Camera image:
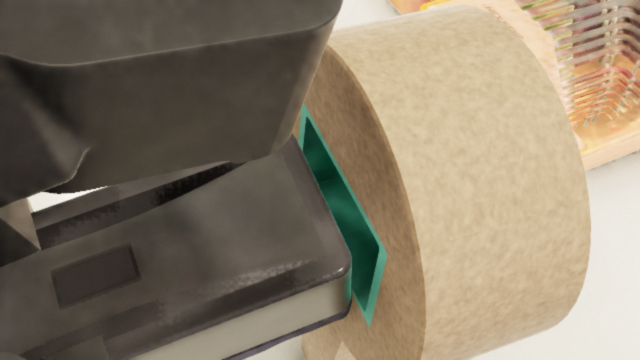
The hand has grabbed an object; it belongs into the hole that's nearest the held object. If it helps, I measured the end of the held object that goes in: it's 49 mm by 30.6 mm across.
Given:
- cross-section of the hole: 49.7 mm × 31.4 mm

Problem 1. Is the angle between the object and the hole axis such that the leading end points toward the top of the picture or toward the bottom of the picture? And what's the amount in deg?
5 deg up
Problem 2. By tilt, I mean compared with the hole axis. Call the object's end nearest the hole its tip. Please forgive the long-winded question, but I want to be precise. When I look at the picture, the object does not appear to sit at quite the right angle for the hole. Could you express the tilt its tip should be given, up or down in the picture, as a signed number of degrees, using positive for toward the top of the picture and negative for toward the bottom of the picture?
-5°
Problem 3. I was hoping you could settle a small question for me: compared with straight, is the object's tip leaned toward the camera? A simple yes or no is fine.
Yes
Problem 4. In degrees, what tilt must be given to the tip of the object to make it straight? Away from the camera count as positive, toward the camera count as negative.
+8°
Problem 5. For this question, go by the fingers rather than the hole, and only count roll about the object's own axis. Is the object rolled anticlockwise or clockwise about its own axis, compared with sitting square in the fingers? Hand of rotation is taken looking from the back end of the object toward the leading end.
anticlockwise
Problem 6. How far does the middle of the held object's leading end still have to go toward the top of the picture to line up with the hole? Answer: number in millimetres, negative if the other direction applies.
0.6
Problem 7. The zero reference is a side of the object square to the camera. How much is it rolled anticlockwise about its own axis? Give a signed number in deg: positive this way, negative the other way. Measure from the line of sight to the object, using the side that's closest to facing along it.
25
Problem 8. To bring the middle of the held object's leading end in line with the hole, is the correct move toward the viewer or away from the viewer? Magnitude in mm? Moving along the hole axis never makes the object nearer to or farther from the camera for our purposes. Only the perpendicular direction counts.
0.8 mm away
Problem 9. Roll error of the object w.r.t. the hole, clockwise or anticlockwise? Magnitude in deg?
7 deg clockwise
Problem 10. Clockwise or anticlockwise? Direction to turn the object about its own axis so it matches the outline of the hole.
anticlockwise
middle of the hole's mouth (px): (335, 212)
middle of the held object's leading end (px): (324, 217)
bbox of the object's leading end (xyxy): [292, 125, 357, 307]
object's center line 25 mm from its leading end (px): (240, 249)
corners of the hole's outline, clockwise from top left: (306, 113), (381, 249), (364, 313), (299, 183)
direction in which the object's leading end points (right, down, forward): [0.93, -0.34, 0.17]
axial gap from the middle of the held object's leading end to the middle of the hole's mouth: 3.8 mm
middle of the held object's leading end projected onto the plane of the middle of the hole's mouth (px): (336, 214)
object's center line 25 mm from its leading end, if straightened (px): (239, 242)
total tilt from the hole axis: 9 deg
